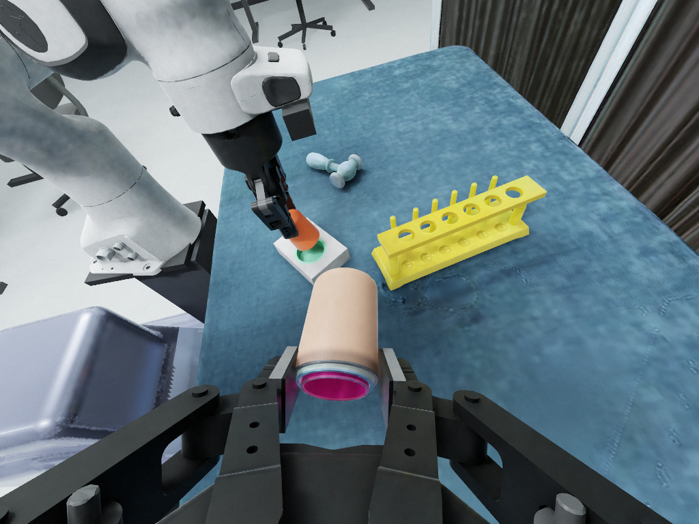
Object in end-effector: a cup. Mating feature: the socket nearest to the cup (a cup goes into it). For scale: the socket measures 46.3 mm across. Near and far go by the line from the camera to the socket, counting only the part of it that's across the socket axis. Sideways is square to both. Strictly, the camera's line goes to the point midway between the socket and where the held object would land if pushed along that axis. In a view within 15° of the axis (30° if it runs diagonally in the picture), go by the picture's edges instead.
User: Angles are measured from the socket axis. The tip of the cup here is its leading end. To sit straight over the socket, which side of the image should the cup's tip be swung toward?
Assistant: Left
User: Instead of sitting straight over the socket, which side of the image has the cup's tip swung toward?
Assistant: Right
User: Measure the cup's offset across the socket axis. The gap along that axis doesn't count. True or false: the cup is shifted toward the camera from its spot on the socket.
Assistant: False
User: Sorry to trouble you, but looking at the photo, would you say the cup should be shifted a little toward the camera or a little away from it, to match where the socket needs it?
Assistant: toward
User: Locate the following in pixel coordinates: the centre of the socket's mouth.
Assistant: [310, 250]
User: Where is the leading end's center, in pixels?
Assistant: [307, 238]
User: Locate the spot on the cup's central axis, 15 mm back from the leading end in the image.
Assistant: [302, 233]
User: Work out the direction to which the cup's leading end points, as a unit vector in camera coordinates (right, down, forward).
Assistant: [0.41, 0.48, 0.77]
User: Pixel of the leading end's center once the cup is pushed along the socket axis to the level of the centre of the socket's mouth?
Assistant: [310, 245]
